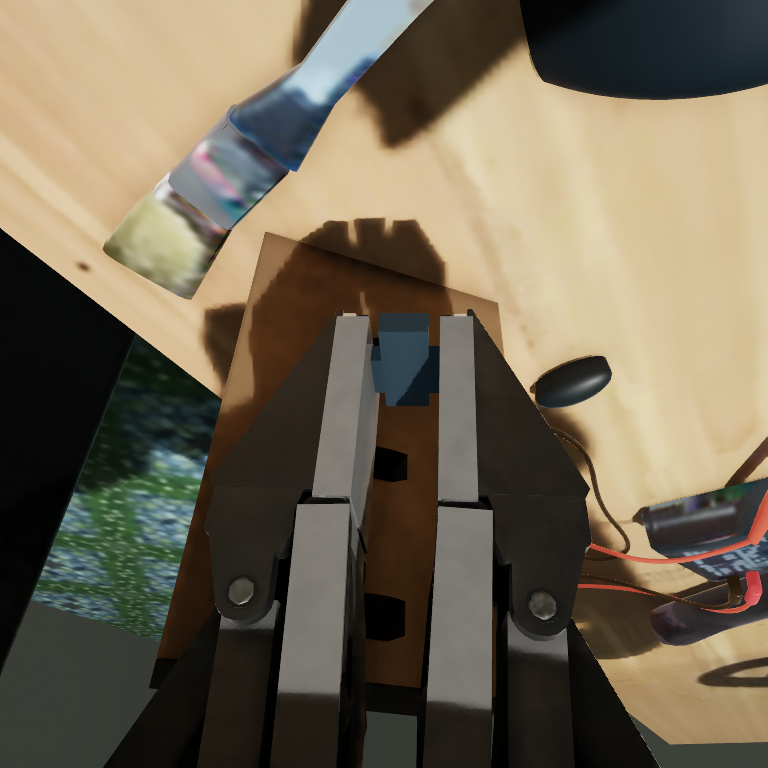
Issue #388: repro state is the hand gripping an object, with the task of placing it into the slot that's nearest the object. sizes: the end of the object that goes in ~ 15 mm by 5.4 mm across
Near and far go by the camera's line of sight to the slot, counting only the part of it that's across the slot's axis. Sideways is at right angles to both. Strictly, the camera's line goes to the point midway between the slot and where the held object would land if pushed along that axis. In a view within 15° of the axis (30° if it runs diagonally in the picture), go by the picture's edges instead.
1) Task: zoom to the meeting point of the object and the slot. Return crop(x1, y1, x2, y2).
crop(220, 280, 550, 610)
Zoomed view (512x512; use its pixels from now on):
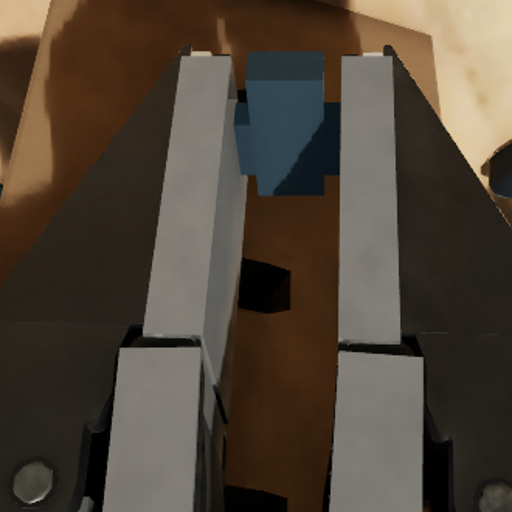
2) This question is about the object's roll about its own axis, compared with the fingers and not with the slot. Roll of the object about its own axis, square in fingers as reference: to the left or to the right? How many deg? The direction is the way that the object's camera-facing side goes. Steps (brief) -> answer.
Across its leading end, its midline runs from [259, 180] to [324, 180]
Square in the fingers, that would run from [259, 179] to [324, 180]
So it's rolled about 1° to the right
=> 1° right
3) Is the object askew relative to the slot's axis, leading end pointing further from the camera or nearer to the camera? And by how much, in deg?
13° further
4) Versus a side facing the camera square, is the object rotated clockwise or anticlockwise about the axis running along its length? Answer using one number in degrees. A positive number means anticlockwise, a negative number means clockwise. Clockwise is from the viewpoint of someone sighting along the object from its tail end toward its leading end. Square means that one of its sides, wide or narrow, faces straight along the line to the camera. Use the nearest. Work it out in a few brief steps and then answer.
Across its leading end, its midline runs from [259, 180] to [324, 180]
Square to the camera, that would run from [259, 182] to [324, 178]
So it's rolled about 4° clockwise
=> -4
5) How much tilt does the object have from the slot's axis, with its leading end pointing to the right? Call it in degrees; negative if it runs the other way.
21
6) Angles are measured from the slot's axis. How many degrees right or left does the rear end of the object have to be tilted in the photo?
21° right.
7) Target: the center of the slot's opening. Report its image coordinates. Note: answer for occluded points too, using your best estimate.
[236, 281]
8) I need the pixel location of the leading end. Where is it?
[291, 180]
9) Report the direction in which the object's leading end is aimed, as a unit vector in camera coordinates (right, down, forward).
[0.07, 0.59, 0.80]
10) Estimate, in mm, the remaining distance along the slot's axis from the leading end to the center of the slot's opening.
28.3 mm
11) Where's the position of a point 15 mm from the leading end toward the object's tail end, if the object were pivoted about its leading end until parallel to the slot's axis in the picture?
[336, 114]
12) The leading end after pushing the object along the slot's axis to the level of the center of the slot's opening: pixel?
[225, 276]
